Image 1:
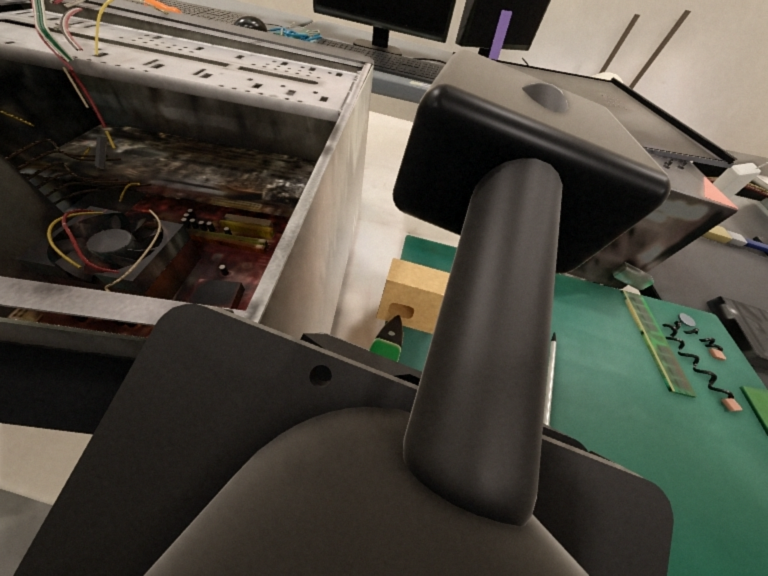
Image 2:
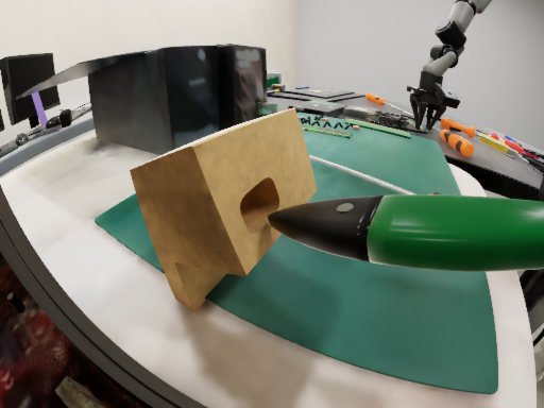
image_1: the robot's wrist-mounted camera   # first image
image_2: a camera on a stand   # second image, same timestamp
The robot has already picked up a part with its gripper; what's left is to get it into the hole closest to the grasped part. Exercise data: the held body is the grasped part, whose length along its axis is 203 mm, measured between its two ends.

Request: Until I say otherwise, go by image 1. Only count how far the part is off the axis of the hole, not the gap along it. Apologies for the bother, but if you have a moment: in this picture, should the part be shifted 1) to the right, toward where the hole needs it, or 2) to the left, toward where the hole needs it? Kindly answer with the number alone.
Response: 1

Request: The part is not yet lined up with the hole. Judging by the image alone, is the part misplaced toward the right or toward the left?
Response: Toward the left

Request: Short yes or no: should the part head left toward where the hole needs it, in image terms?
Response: No

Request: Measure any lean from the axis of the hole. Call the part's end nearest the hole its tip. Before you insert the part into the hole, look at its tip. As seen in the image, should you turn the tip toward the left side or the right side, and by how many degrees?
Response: The left side, 7.3 degrees

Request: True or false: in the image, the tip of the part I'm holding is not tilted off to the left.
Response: True

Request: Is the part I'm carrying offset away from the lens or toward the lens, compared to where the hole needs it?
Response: It's offset away from the lens.

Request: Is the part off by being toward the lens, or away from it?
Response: Away from the lens, 5.4 mm.
